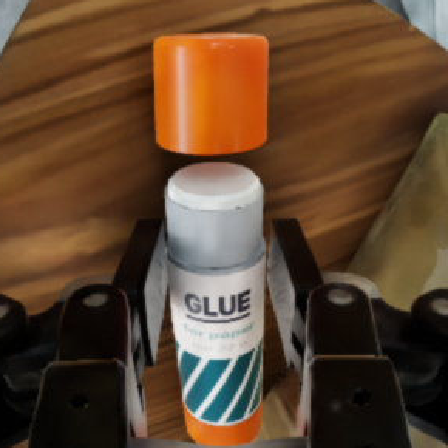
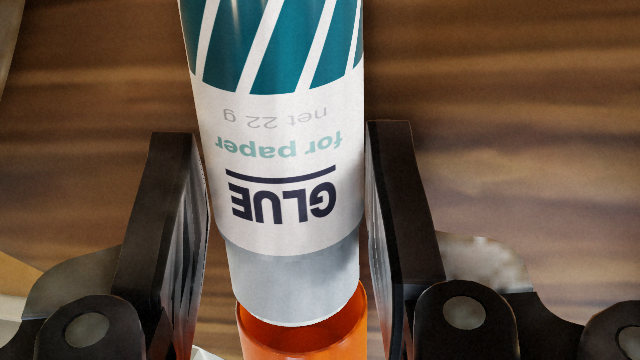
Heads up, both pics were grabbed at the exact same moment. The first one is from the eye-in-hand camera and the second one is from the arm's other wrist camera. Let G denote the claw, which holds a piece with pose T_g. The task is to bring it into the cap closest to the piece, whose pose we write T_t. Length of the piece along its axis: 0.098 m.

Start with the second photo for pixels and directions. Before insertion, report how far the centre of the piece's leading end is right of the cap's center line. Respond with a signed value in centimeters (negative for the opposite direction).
-0.06
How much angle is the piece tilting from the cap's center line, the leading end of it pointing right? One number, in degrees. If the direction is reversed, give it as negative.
0
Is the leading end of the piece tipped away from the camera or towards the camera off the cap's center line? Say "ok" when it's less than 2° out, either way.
towards
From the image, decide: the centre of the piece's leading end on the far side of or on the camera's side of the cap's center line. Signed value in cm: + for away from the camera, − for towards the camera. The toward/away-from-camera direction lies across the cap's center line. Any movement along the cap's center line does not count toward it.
-0.37
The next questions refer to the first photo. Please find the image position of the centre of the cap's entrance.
(211, 138)
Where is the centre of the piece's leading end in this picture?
(213, 176)
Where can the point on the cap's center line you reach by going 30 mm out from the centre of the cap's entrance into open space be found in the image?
(214, 246)
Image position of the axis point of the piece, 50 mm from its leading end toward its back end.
(219, 330)
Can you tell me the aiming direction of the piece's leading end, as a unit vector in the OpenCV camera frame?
[0.02, -0.94, -0.35]
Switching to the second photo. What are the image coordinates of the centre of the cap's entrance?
(300, 302)
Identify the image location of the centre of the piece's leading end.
(296, 286)
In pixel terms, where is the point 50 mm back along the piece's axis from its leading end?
(274, 47)
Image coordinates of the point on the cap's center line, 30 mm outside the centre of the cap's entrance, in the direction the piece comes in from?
(290, 189)
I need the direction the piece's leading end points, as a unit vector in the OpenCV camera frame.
[0.05, 0.82, 0.58]
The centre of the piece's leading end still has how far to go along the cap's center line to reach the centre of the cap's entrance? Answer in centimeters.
0.87 cm
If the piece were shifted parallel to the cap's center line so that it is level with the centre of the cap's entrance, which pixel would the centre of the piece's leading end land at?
(299, 316)
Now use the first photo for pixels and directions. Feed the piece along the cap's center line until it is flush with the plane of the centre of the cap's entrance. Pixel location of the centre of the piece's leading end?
(212, 142)
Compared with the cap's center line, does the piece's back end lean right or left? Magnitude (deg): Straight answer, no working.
0°
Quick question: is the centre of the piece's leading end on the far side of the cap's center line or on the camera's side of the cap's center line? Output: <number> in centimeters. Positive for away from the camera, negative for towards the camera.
-0.37
